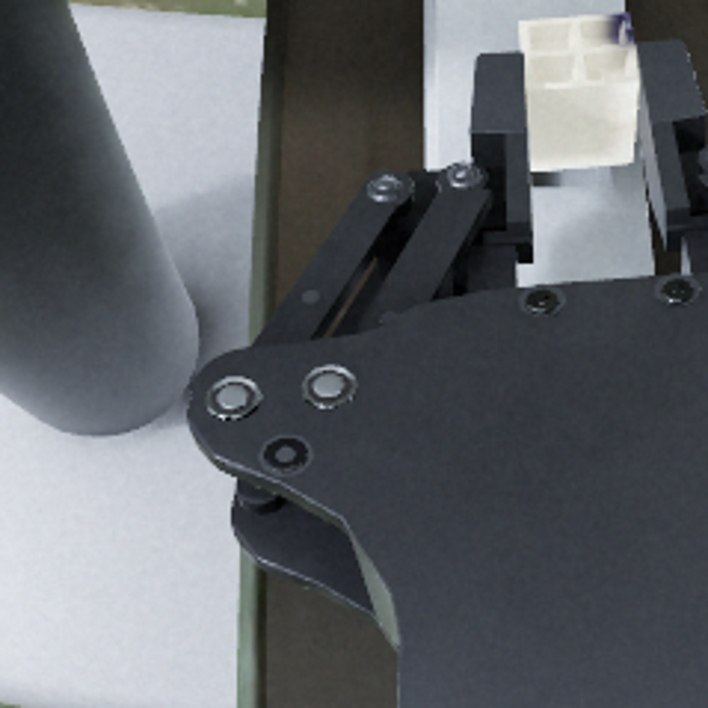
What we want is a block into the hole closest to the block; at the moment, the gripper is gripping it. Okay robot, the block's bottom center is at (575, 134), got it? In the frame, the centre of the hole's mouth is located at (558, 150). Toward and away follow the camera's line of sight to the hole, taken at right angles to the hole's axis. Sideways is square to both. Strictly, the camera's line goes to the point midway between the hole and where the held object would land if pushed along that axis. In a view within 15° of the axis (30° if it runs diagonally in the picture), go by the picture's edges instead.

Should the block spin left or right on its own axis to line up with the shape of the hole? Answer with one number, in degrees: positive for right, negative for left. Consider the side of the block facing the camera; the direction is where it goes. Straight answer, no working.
-1.0
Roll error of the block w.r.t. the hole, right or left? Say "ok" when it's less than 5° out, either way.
ok
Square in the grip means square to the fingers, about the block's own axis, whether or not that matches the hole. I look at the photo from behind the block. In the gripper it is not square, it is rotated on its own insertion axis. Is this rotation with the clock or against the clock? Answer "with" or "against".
against
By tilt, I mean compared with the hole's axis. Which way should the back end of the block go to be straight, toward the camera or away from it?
Toward the camera, by 6.2°.
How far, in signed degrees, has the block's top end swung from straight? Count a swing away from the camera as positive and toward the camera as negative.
+6.2°
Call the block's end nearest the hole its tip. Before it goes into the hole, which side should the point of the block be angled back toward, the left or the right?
It should be angled back toward the left.
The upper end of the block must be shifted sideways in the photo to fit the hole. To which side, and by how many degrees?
Right, 11.4°
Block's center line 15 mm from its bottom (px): (577, 84)
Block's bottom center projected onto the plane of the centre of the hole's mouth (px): (567, 152)
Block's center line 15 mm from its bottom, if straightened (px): (591, 98)
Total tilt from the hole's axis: 13.0°
